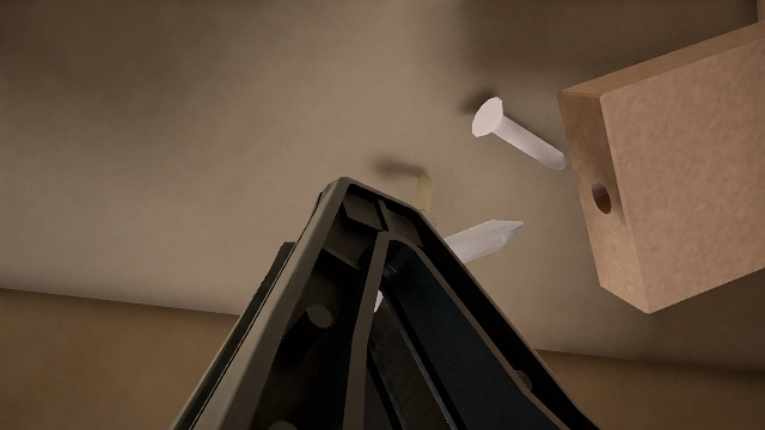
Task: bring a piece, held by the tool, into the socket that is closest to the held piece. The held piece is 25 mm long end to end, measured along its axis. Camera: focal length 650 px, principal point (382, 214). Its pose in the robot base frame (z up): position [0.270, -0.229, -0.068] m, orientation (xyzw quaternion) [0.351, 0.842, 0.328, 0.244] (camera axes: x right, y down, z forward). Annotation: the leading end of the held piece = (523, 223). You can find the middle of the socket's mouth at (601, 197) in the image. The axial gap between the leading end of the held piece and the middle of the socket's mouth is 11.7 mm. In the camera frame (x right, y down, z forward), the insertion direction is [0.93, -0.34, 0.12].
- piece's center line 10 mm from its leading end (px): (459, 248)
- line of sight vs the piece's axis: 72°
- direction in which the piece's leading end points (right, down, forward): [0.93, -0.35, 0.11]
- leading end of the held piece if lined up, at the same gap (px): (528, 225)
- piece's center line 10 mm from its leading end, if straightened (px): (459, 247)
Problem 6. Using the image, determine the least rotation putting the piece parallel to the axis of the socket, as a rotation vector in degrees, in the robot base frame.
[1, 0, -1]
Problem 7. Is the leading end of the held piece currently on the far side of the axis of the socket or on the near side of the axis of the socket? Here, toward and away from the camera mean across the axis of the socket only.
far side
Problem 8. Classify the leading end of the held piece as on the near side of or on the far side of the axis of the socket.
far side
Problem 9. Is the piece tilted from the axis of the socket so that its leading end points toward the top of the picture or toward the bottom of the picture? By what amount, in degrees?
up, 1°
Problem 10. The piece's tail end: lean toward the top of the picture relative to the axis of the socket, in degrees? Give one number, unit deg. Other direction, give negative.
-1
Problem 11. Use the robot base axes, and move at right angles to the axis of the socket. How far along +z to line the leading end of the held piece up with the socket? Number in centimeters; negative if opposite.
0.13
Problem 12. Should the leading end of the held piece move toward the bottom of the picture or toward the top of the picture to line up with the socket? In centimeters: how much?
down, 0.04 cm
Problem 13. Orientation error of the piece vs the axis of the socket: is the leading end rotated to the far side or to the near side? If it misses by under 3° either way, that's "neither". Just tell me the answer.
neither
